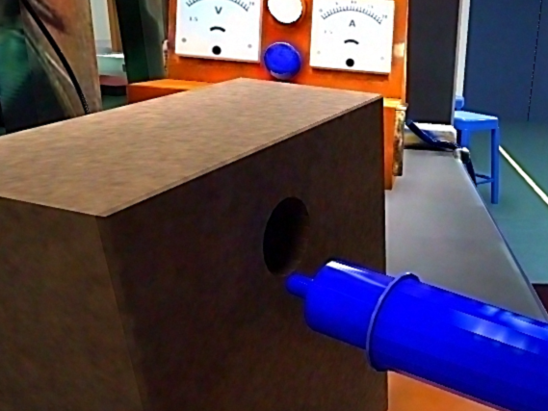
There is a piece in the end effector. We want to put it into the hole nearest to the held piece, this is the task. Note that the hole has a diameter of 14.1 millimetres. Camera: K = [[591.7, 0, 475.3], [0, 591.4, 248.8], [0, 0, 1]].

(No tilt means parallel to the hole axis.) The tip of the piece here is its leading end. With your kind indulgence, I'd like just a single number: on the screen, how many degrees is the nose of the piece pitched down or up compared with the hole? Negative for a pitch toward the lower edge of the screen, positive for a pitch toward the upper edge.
+5.7°

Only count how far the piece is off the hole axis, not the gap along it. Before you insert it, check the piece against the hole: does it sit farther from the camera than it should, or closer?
Closer

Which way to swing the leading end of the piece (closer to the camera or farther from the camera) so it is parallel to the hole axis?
Closer

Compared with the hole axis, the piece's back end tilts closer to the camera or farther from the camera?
Closer

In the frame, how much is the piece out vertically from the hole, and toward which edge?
7 mm, toward the bottom edge

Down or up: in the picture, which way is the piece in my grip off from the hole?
down

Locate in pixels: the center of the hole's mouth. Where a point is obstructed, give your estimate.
(287, 237)

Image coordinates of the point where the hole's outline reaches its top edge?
(296, 197)

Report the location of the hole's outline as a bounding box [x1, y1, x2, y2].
[262, 196, 309, 277]

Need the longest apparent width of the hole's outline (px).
82

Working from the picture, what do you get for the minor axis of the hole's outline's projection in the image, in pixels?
44

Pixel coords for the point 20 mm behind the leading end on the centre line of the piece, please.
(393, 318)

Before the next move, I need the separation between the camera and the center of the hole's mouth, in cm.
10.7 cm

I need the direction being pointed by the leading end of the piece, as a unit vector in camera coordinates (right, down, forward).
[-0.90, -0.25, 0.34]

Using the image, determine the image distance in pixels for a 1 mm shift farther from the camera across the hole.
3.2

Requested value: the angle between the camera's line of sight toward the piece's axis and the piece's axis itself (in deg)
54.1

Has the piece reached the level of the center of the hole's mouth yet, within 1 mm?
No

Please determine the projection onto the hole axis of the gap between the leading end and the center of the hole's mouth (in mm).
5

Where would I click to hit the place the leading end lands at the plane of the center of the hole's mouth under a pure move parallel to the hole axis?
(262, 276)

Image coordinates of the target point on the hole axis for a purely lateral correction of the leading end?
(312, 241)

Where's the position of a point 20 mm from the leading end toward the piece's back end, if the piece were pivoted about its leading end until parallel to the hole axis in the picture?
(402, 305)
